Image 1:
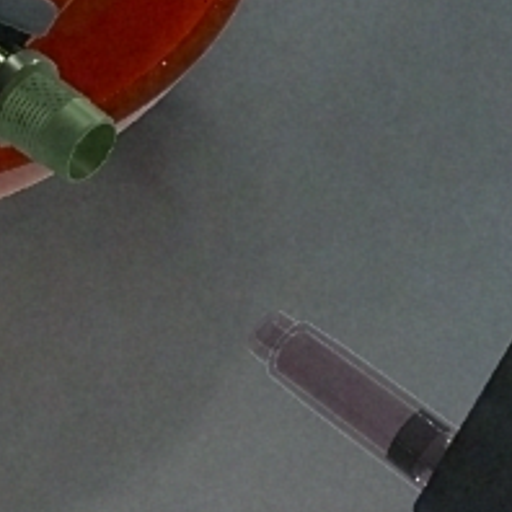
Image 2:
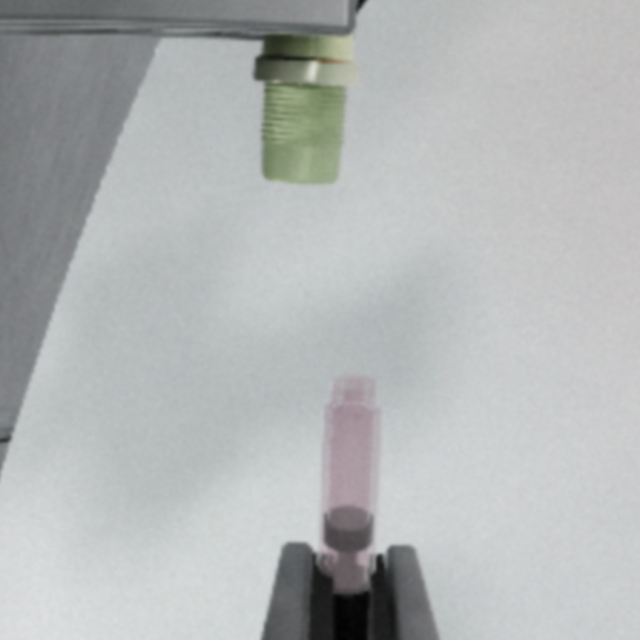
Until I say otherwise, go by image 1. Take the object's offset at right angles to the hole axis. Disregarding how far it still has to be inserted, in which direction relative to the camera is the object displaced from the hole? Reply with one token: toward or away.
away

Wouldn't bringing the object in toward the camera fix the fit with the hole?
Yes

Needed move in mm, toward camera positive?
8 mm

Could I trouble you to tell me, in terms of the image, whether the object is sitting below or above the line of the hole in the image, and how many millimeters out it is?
Below, 5 mm

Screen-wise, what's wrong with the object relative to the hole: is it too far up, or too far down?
It's too far down on the screen.
